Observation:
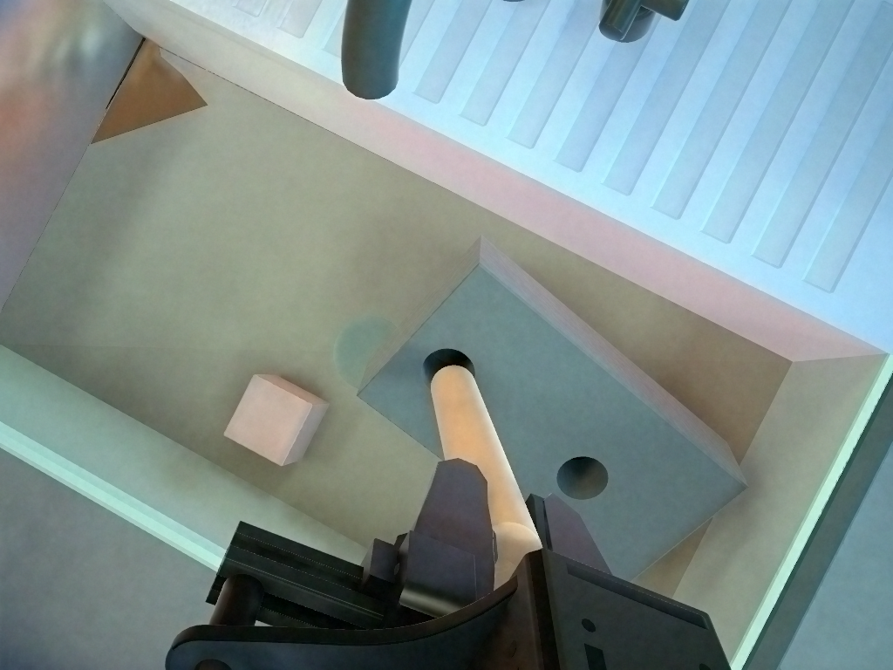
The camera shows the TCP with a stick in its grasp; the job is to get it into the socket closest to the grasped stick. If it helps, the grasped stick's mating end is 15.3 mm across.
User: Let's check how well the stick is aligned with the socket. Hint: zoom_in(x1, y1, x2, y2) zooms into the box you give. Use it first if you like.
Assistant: zoom_in(360, 290, 550, 480)
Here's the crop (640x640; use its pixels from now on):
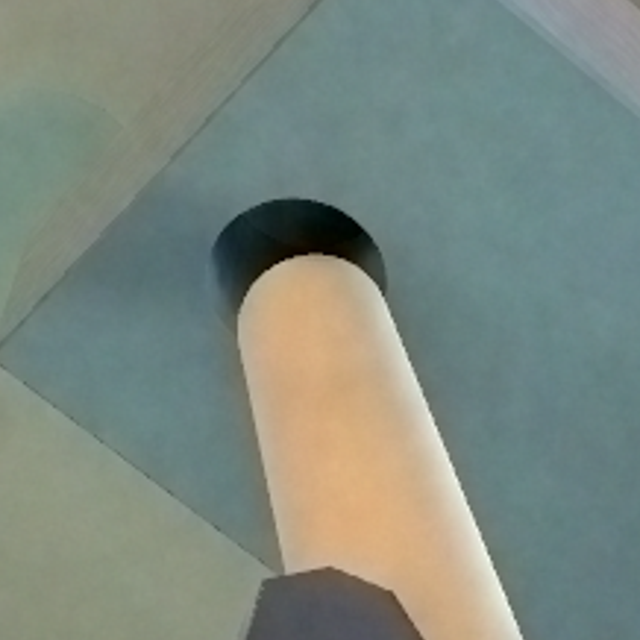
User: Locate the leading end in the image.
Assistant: [312, 326]
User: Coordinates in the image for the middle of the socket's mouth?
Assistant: [296, 280]
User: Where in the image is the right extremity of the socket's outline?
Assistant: [386, 291]
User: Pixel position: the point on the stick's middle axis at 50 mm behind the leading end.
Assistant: [370, 503]
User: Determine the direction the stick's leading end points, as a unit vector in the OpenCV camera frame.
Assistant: [-0.09, -0.22, 0.97]
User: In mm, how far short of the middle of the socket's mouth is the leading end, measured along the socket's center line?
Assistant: 7 mm
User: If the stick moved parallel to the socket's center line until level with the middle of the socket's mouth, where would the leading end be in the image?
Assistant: [316, 292]
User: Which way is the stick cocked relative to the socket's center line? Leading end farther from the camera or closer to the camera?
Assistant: Farther
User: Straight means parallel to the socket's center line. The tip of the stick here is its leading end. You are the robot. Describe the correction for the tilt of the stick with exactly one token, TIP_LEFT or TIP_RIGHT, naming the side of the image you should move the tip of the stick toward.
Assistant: TIP_RIGHT
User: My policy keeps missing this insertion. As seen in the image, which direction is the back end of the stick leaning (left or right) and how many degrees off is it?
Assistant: Right, 7 degrees
